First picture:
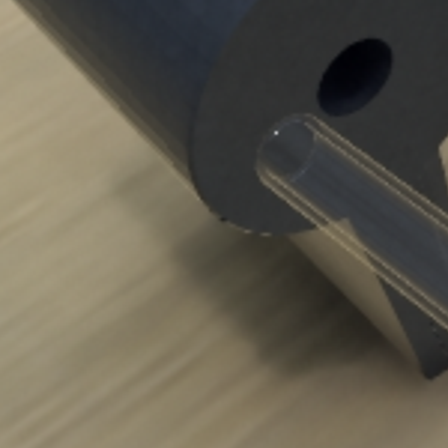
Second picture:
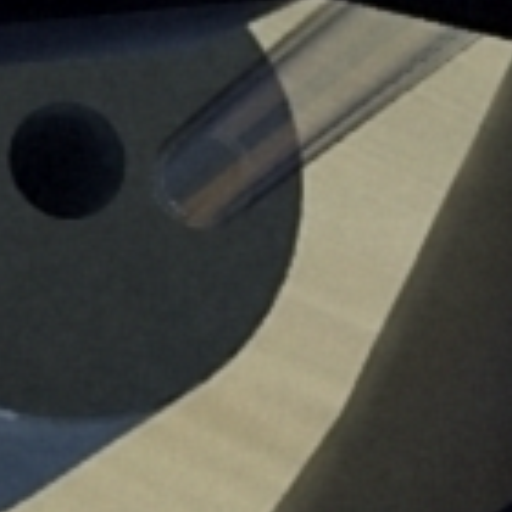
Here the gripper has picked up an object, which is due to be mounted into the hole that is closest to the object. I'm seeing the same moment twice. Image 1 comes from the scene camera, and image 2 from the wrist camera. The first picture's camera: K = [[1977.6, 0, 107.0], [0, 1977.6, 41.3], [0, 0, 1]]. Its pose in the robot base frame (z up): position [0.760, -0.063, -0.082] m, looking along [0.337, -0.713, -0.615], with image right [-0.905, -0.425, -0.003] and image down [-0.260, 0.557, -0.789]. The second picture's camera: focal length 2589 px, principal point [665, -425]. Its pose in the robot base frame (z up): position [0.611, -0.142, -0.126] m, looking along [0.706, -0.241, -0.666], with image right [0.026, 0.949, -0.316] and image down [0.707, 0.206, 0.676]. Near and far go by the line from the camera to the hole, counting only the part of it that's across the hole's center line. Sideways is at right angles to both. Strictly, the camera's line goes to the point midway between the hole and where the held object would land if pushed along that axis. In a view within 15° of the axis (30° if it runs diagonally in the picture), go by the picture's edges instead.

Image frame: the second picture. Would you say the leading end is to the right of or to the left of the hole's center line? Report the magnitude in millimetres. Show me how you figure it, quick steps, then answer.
Leading end at [202, 176], hole at [68, 159]
Gap along the axis ≈ 2.4 mm
Pushed straight in, it lands at [192, 184]
Its miss has a component of 126.8 px right
Scale that way ≈ 10.72 px/mm
Offset = 126.8 / 10.72 = 11.8 mm
=> 11.8 mm right
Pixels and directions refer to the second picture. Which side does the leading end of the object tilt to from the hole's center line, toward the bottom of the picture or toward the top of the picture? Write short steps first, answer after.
Leading end at [202, 176]
30 mm back along its center line: [312, 88]
If it were straight, that would be at [340, 64]
The difference has a component of 28.5 px toward the bottom of the picture
At about 11.56 px/mm, that's 28.5 / 11.56 = 2.5 mm
Its tail end leans asin(2.5 / 30) = 5° that way, so its leading end points toward the top of the picture
=> up
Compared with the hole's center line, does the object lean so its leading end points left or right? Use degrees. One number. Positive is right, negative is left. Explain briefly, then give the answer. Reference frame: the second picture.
Leading end at [202, 176]
30 mm back along its center line: [312, 88]
If it were straight, that would be at [340, 64]
The difference has a component of 25.4 px left
At about 11.49 px/mm, that's 25.4 / 11.49 = 2.2 mm
Its tail end leans asin(2.2 / 30) = 4° that way, so its leading end points right
=> 4
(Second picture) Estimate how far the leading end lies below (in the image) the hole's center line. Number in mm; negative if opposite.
0.1
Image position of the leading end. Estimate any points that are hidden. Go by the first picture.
[287, 148]
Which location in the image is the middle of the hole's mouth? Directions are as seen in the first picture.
[355, 77]
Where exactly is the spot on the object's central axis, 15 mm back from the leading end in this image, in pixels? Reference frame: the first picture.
[371, 213]
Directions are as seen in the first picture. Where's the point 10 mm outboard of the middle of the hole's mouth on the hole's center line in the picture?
[408, 125]
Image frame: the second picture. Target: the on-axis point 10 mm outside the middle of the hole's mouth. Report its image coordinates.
[107, 123]
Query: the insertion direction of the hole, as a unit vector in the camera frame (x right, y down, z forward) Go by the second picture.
[-0.51, 0.47, 0.72]
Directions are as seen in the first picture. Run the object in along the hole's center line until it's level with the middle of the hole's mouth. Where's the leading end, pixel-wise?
[275, 137]
